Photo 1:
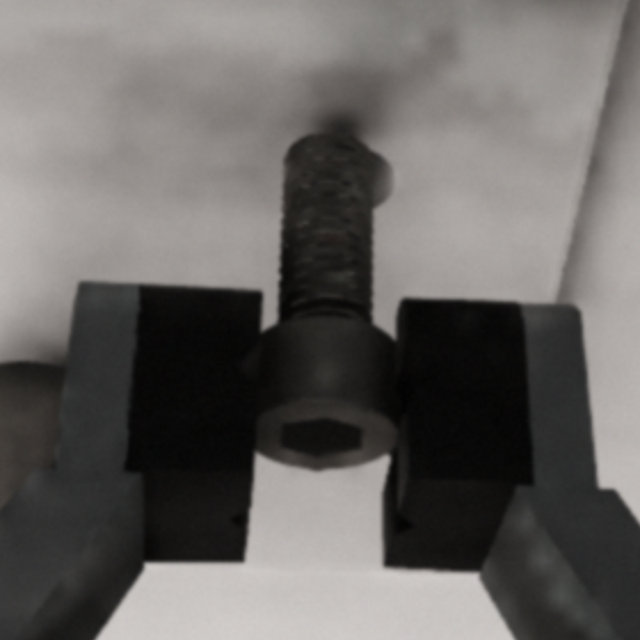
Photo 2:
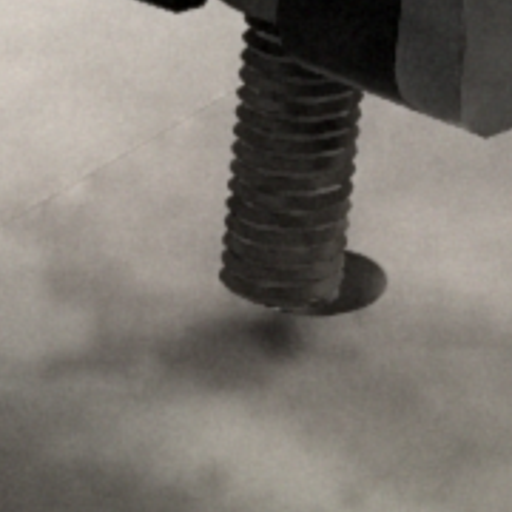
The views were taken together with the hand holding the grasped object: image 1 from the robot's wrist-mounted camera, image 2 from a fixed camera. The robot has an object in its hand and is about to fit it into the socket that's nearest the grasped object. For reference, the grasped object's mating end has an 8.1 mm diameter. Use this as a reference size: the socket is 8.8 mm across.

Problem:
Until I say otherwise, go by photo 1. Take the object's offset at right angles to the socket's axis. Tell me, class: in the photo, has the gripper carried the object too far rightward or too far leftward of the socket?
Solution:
It has carried it too far leftward.
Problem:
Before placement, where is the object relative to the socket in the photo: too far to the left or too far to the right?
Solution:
It's too far to the left.
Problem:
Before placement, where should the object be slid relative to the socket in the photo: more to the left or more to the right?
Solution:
It should be slid more to the right.
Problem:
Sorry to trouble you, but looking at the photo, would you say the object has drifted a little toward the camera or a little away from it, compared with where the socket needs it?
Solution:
toward
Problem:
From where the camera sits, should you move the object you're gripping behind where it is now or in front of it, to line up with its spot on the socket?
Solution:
Behind
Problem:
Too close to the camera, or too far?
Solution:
Too close.
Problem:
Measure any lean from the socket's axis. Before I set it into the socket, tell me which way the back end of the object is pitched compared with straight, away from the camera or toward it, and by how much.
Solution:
Away from the camera by 10°
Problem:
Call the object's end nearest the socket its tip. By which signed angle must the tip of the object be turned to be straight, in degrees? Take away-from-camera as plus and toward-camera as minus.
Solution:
+10°
